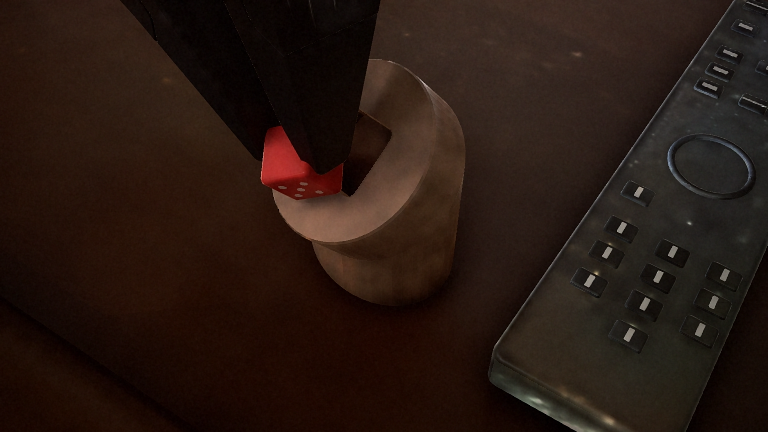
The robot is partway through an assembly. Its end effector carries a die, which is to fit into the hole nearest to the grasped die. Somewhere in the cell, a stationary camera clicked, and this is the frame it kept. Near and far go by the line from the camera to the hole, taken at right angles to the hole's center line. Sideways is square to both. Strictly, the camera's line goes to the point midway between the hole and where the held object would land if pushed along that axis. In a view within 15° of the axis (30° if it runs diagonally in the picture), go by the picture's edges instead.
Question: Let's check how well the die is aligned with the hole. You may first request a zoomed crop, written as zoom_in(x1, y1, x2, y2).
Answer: zoom_in(200, 30, 420, 250)
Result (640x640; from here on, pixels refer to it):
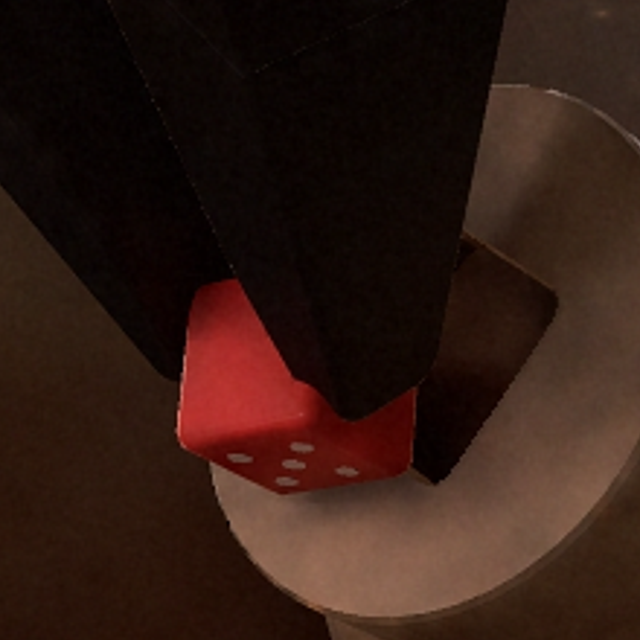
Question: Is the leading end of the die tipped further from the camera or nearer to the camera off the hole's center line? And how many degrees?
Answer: 0°
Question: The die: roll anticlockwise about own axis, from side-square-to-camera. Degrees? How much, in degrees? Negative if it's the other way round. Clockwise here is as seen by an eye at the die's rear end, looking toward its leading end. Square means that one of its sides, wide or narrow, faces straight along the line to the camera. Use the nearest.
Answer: 32
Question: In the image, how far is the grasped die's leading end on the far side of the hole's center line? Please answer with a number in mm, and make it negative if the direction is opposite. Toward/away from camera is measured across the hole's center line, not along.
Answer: 3
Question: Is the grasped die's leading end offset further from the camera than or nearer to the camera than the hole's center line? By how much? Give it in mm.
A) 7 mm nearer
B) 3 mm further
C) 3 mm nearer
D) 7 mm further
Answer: B
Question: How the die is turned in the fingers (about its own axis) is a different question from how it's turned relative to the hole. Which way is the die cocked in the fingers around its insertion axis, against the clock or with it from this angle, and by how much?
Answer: Against the clock, 19°
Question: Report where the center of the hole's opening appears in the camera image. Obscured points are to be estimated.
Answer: (428, 344)
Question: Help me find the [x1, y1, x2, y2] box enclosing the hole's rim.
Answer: [295, 200, 569, 496]
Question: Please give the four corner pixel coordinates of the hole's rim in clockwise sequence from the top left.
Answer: (421, 200), (569, 296), (435, 496), (295, 389)
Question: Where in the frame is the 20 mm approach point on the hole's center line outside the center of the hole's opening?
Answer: (279, 248)
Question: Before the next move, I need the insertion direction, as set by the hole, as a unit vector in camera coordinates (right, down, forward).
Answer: [0.52, 0.29, 0.80]
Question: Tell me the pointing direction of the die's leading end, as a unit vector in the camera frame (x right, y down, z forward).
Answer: [0.52, 0.28, 0.81]
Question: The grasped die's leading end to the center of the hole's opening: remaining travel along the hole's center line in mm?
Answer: 1 mm
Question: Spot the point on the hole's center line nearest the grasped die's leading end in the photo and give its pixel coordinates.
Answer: (423, 341)
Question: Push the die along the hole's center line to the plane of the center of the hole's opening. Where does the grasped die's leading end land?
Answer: (358, 413)
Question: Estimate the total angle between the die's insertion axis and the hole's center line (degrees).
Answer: 0°
